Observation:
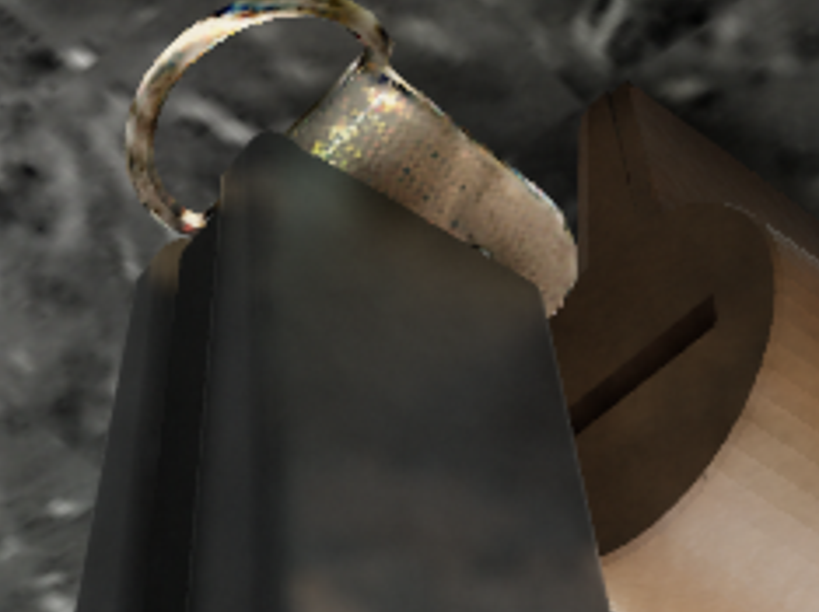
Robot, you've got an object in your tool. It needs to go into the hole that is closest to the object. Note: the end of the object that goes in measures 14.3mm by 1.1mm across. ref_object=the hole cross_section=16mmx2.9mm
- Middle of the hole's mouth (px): (627, 378)
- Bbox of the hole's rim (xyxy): [542, 293, 717, 460]
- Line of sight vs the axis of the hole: 58.2 degrees
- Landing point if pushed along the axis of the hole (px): (624, 386)
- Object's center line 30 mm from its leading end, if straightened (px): (149, 84)
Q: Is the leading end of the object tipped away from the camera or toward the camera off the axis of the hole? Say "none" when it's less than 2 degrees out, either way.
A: none
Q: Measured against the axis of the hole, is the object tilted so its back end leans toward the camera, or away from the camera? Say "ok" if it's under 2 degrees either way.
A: ok
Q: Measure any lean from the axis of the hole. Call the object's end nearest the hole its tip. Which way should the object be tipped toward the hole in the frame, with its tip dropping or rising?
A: rising
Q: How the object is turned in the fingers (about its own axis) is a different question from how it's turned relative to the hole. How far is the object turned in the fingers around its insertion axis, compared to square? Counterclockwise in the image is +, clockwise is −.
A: 6.5°
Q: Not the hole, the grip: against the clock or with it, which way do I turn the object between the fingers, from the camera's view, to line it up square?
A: with
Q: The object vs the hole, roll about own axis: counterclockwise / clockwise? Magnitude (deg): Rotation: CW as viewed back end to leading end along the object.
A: Counterclockwise, 12.2 degrees
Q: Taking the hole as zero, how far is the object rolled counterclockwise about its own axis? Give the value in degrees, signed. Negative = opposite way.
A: 12.2
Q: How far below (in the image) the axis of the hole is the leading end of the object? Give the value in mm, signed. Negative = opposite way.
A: 0.6
